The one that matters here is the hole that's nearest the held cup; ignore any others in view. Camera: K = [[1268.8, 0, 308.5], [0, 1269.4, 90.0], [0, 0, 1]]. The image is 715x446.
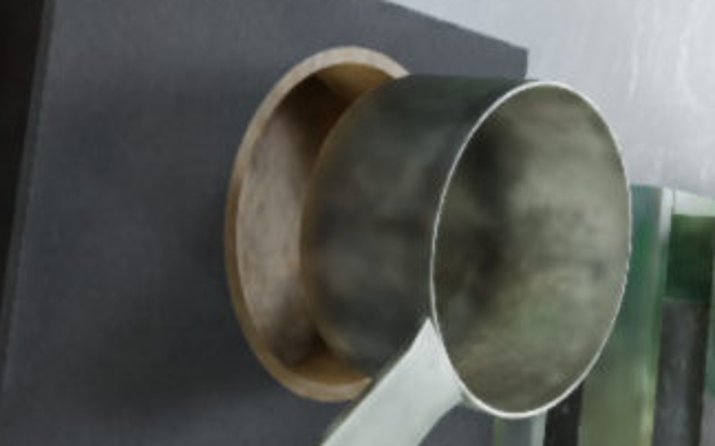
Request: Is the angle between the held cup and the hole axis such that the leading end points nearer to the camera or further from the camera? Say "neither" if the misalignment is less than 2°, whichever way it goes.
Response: Further
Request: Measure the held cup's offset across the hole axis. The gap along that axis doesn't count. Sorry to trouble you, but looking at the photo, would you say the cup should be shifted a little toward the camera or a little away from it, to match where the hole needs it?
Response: toward
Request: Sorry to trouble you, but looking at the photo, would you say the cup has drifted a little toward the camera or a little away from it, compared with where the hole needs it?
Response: away
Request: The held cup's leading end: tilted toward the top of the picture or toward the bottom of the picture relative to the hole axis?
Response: Up
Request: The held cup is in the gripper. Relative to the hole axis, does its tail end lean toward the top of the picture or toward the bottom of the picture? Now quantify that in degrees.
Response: Down, 3°
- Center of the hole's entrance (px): (352, 223)
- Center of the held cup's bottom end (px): (398, 225)
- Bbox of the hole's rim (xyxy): [237, 63, 447, 385]
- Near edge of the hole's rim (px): (237, 212)
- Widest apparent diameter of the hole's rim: 323 px
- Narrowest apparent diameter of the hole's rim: 210 px
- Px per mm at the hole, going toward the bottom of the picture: 7.1
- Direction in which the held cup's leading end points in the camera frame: [-0.69, -0.05, 0.72]
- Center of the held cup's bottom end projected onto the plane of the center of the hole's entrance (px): (356, 221)
